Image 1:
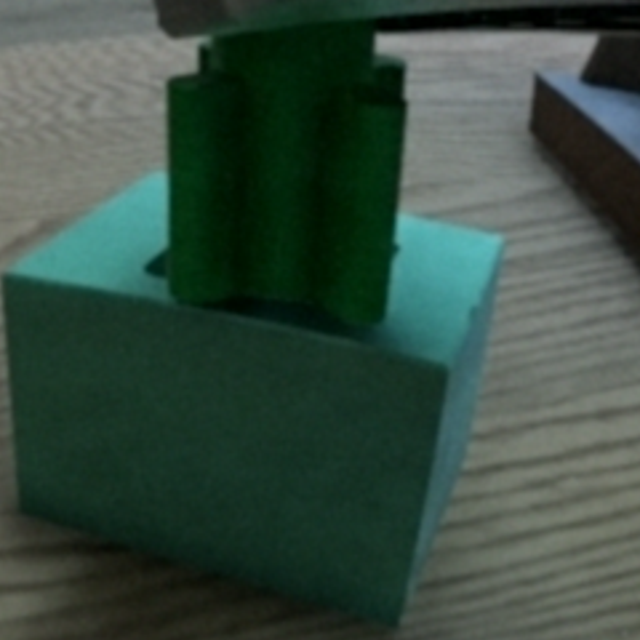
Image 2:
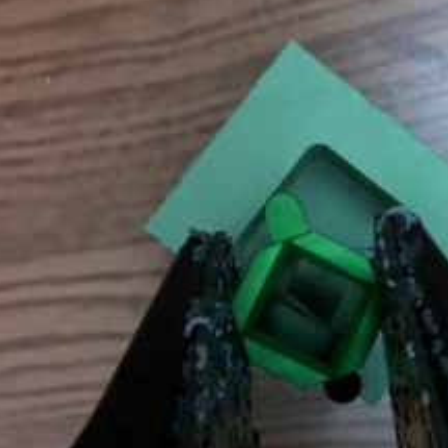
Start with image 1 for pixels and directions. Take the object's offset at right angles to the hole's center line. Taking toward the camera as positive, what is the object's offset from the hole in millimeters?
10.2 mm

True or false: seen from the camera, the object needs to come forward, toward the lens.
False

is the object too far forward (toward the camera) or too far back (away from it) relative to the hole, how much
too far forward, 10.2 mm

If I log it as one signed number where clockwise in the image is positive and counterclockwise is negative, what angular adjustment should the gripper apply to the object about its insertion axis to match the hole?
12°

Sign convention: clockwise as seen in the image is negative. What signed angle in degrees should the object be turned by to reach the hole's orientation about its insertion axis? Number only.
-12

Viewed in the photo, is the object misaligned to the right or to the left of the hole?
Right

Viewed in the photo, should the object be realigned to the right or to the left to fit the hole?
Left

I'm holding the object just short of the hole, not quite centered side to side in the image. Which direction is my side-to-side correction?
Leftward.

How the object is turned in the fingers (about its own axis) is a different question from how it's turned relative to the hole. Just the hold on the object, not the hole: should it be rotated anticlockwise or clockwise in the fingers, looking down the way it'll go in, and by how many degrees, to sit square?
Anticlockwise, 32°

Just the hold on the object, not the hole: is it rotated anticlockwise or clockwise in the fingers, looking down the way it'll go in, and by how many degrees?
Clockwise, 32°
